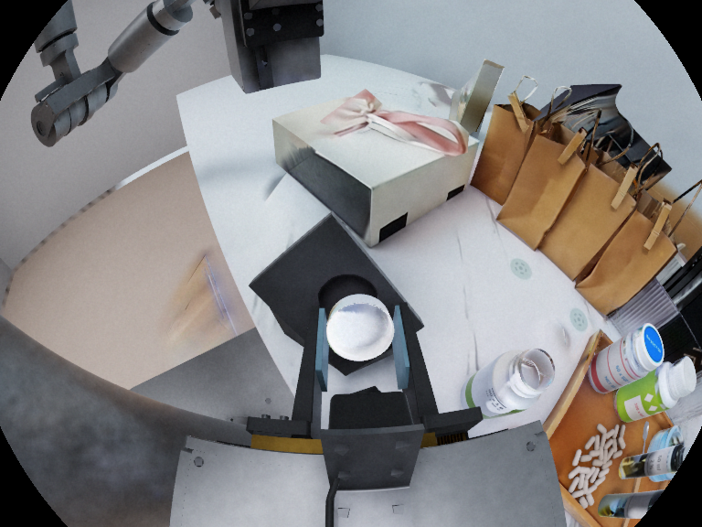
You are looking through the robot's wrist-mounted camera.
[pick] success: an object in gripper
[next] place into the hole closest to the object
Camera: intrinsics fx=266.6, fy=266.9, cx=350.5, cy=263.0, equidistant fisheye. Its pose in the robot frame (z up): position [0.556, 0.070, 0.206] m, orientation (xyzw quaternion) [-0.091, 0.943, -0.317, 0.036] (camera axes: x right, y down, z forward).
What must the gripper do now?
Tilt the object's rear end 5° away from the viewer, pivoting on its leading end. Move the object 6.3 mm to the left and 6.2 mm toward the viewer. Then slide it straight in.
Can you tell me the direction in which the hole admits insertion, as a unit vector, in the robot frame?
[0.19, -0.82, -0.53]
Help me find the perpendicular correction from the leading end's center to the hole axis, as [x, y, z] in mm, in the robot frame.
[7.1, -1.7, 5.1]
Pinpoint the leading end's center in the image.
(359, 322)
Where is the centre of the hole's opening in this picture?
(347, 302)
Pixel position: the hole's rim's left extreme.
(317, 304)
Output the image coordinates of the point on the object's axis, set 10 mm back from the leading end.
(359, 330)
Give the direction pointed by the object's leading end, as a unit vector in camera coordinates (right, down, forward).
[-0.01, -0.27, 0.96]
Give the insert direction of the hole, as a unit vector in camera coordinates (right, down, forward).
[-0.02, -0.35, 0.94]
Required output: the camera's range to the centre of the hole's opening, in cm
17.4 cm
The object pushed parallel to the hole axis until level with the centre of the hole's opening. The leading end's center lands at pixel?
(358, 310)
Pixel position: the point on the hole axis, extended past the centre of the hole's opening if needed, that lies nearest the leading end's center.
(348, 314)
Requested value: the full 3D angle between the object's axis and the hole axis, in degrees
5°
